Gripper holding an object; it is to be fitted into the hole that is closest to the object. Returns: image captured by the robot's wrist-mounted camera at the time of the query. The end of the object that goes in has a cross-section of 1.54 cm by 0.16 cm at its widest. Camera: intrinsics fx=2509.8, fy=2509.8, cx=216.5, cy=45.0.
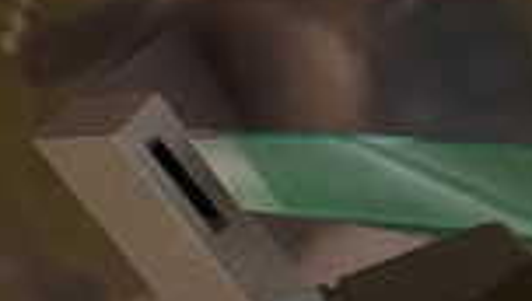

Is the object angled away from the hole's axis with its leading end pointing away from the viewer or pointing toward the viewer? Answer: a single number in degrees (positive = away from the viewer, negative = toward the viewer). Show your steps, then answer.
Leading end at [217, 170]
50 mm back along its center line: [364, 185]
If it were straight, that would be at [396, 166]
The difference has a component of 30.7 px toward the viewer
At about 6.3 px/mm, that's 30.7 / 6.3 = 4.9 mm
Its back end leans asin(4.9 / 50) = 6° that way, so its leading end points away from the viewer
So: +6
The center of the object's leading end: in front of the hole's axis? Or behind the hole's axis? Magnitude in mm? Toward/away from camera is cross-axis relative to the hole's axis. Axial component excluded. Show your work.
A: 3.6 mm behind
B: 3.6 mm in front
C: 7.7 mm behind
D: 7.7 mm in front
Leading end at [217, 170], hole at [187, 185]
Gap along the axis ≈ 3.0 mm
Pushed straight in, it lands at [207, 170]
Its miss has a component of 20.8 px away from the viewer
Scale that way ≈ 5.77 px/mm
Offset = 20.8 / 5.77 = 3.6 mm
So: A
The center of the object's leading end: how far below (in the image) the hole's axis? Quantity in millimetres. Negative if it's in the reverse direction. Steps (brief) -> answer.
Leading end at [217, 170], hole at [187, 185]
Gap along the axis ≈ 3.0 mm
Pushed straight in, it lands at [207, 170]
Its miss has a component of 14.3 px toward the top of the picture
Scale that way ≈ 6.56 px/mm
Offset = 14.3 / 6.56 = 2.2 mm
So: -2.2
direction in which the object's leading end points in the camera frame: [-0.39, 0.00, 0.92]
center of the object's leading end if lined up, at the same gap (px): [196, 184]
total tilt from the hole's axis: 6°
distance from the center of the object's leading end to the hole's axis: 4.2 mm
